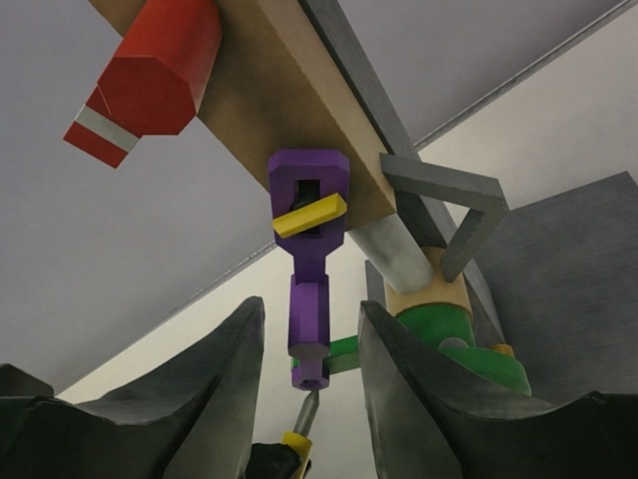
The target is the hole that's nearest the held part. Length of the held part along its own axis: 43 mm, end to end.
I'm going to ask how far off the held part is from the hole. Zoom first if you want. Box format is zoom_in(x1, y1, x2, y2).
zoom_in(270, 360, 370, 460)
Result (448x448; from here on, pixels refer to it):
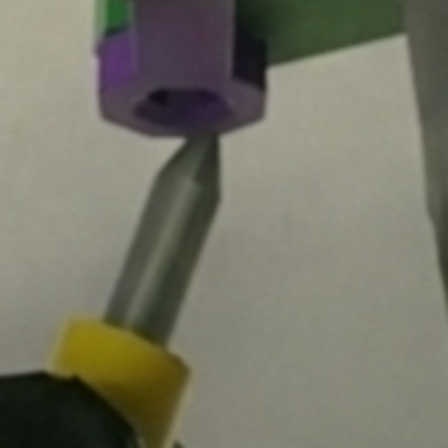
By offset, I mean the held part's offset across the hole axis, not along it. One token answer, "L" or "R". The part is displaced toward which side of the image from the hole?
R
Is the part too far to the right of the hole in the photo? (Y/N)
Y
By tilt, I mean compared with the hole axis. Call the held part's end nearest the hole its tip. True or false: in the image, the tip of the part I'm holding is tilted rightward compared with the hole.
True
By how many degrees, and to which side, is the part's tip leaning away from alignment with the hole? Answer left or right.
21 degrees, right
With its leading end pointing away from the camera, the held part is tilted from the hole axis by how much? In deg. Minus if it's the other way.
-7
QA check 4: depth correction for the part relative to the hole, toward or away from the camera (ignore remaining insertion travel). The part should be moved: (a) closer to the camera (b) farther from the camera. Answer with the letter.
a
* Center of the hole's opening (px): (182, 107)
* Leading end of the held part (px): (208, 132)
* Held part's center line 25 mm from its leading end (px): (120, 375)
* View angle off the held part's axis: 76°
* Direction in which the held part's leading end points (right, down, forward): [0.35, -0.78, 0.52]
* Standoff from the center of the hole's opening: 2.3 mm
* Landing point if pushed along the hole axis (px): (208, 111)
